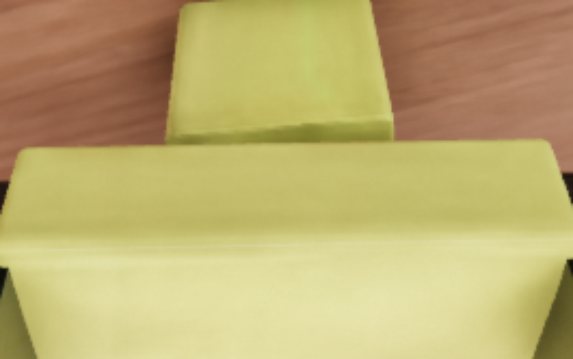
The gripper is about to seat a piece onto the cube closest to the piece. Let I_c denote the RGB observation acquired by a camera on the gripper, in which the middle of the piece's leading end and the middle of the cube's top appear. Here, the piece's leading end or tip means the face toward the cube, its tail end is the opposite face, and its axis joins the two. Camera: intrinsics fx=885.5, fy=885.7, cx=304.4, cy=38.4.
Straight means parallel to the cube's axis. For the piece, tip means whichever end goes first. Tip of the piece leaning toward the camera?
Yes
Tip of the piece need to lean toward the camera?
No
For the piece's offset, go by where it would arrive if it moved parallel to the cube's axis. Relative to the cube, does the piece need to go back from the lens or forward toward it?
Back from the lens, 5 mm.
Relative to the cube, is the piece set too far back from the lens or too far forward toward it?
Too far forward toward the lens, 5 mm.
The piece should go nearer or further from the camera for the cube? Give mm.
Further, 5 mm.
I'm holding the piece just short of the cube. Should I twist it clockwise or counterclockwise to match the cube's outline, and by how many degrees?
Counterclockwise, 5 degrees.
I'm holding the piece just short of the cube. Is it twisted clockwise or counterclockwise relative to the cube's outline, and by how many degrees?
Clockwise, 5 degrees.
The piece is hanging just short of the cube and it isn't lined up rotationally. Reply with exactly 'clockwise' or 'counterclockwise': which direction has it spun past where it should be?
clockwise
